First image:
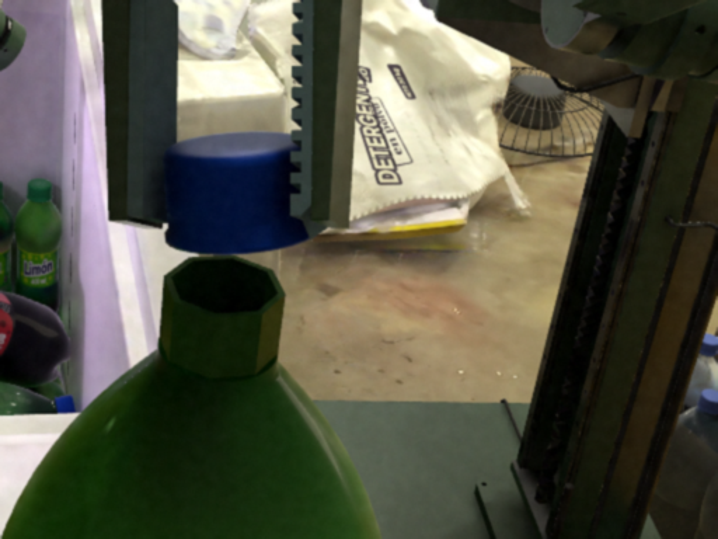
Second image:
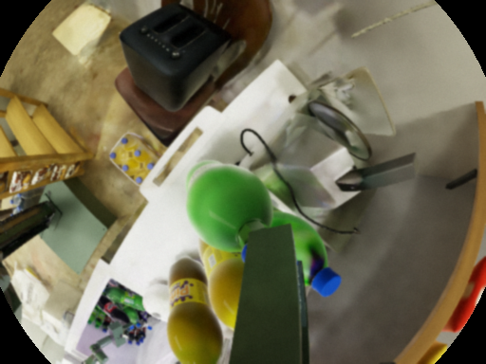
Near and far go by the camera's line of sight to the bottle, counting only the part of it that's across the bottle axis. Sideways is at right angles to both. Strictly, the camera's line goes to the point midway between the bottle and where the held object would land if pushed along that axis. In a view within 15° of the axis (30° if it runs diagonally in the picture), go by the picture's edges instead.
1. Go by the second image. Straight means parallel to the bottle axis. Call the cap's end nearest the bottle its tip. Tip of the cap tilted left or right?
Right
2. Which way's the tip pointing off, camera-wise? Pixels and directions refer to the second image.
Toward the camera.
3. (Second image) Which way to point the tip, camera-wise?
Away from the camera.
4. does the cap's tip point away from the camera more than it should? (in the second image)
no
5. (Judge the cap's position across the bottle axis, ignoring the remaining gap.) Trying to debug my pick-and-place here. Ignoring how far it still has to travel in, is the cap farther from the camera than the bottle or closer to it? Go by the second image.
Closer
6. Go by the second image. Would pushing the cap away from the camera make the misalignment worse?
No
